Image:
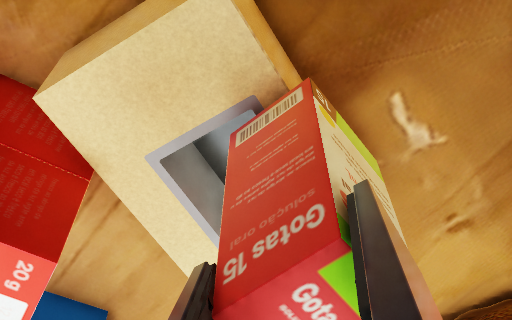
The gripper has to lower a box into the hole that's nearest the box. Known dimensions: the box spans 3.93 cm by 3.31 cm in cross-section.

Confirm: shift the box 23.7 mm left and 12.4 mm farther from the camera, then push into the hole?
No. Roll the box 7.5 deg clockwise, as seen from its rear end. Then make that move, and guide it straight in.
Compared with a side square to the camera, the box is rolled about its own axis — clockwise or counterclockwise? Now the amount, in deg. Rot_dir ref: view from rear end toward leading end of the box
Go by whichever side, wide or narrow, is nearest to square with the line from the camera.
29.4 deg counterclockwise
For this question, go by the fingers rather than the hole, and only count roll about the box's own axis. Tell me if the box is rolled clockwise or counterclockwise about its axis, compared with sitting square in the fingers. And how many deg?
7.1 deg counterclockwise
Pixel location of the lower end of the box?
(304, 147)
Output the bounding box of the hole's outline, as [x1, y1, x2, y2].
[158, 108, 314, 246]
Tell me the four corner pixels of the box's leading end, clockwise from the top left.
(229, 134), (309, 75), (377, 161), (299, 211)
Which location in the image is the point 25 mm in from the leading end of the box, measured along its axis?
(309, 185)
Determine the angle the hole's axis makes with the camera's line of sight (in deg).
31.9
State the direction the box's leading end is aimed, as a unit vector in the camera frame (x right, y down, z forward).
[0.01, -0.47, 0.88]
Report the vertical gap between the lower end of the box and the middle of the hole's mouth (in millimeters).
2.4
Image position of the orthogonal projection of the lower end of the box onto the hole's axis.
(238, 185)
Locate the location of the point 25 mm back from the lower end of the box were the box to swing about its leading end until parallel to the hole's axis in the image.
(312, 187)
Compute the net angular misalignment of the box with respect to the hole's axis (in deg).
2.6
